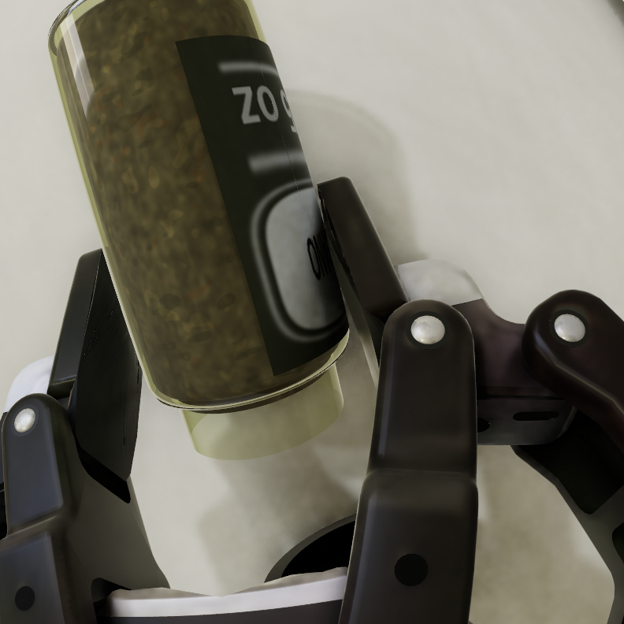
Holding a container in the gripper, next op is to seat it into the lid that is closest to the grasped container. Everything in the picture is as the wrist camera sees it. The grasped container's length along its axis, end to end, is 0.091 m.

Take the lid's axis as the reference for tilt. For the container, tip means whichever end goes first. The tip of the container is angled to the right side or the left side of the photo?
It is angled to the left side.
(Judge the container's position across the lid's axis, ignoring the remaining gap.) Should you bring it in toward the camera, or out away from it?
In toward the camera
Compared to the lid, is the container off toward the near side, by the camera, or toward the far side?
Toward the far side, 3.2 mm.
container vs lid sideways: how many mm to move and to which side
4.1 mm, right
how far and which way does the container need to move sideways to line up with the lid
4.1 mm right
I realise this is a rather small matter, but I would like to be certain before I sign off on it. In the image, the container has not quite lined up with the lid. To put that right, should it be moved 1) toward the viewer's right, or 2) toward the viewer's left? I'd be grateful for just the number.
1
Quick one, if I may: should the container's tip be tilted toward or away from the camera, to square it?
Toward
